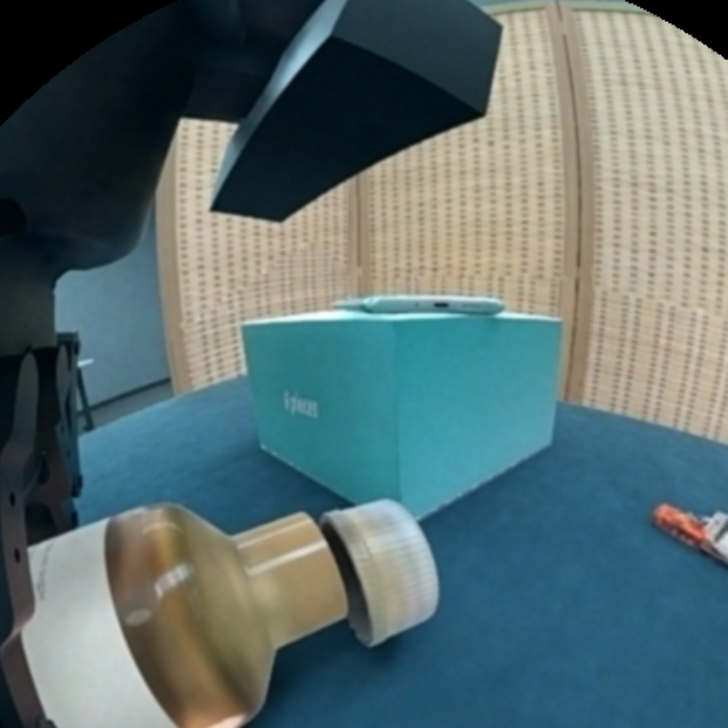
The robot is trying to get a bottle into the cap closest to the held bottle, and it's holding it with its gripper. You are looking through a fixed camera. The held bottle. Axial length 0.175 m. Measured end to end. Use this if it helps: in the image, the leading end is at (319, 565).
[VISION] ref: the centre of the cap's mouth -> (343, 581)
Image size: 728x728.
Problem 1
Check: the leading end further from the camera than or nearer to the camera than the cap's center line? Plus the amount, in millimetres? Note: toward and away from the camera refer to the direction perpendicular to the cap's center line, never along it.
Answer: Unclear from this view: probably between 1.0 mm further and 11.0 mm further. A closer look or another angle would help.
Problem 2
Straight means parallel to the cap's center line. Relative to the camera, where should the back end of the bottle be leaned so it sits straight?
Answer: Away from the camera
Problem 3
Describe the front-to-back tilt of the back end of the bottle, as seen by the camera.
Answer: Leaning toward the camera
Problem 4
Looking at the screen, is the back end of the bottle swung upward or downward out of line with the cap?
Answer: downward
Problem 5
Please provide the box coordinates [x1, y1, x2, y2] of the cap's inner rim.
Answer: [321, 521, 370, 639]
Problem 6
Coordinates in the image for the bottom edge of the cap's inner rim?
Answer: (364, 640)
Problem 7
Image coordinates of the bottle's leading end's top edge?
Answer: (298, 513)
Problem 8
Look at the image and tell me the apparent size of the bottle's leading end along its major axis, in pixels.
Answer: 114
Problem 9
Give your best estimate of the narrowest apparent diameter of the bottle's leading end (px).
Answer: 28
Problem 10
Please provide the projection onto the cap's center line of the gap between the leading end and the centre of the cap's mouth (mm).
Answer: 4.6
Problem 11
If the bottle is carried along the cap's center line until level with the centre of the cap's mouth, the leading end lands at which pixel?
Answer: (334, 561)
